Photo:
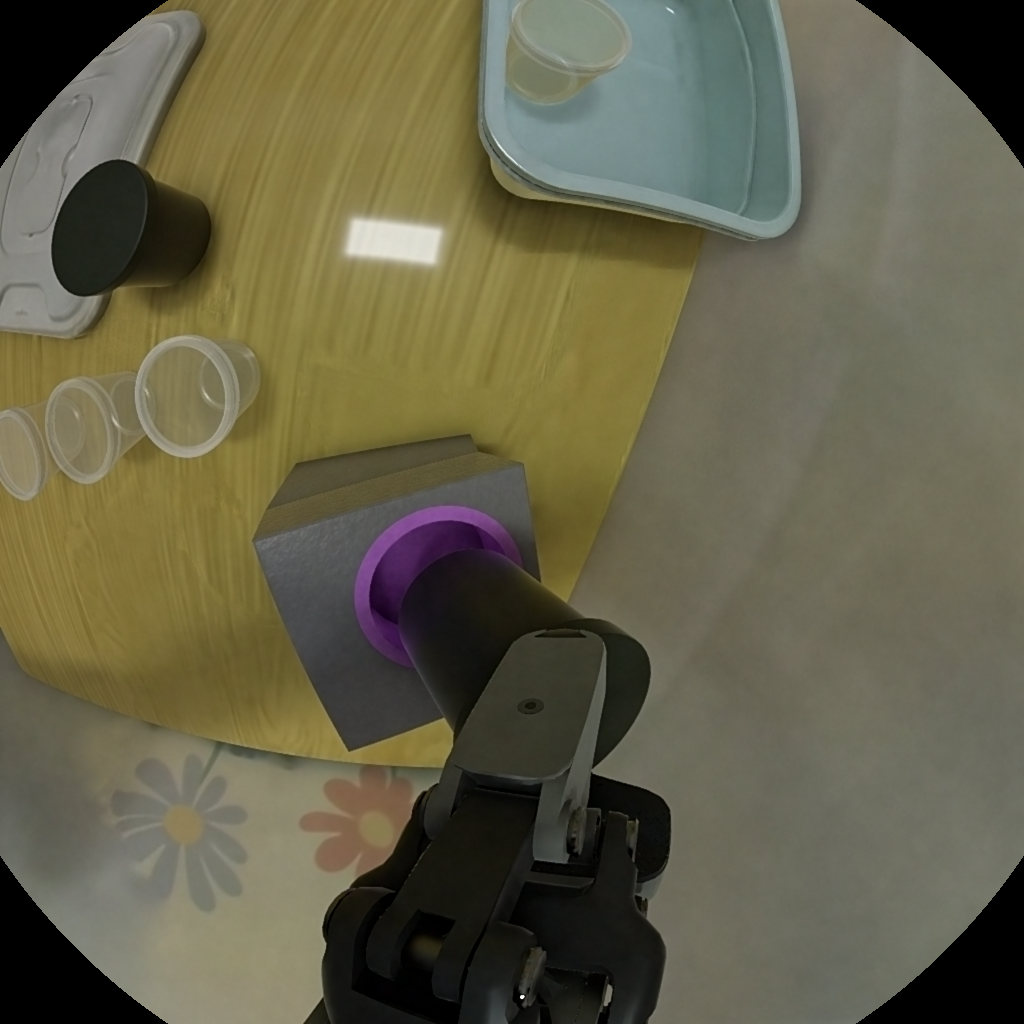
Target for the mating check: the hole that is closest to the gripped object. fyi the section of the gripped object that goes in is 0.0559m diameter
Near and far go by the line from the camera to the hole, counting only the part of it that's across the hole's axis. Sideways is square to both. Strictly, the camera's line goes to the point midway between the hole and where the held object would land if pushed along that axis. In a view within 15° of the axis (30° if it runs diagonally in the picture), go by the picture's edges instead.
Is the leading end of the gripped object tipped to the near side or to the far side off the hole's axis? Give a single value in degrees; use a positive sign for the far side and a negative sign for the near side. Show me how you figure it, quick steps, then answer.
Leading end at (463, 610)
30 mm back along its center line: (497, 649)
If it were straight, that would be at (493, 646)
The difference has a component of 5.5 px to the far side
At about 2.21 px/mm, that's 5.5 / 2.21 = 2.5 mm
Its rear end leans asin(2.5 / 30) = 5° that way, so its leading end points to the near side
=> -5
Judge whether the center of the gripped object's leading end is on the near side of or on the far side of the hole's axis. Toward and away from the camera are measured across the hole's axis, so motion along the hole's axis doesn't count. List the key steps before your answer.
Leading end at (463, 610), hole at (443, 593)
Gap along the axis ≈ 6.7 mm
Pushed straight in, it lands at (457, 603)
Its miss has a component of 16.4 px to the far side
Scale that way ≈ 2.08 px/mm
Offset = 16.4 / 2.08 = 7.9 mm
=> Far side
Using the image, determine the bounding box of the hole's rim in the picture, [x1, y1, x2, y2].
[369, 520, 511, 658]
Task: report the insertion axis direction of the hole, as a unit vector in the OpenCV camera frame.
[-0.44, -0.22, 0.87]
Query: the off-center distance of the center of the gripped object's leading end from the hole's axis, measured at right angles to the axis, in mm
8.1
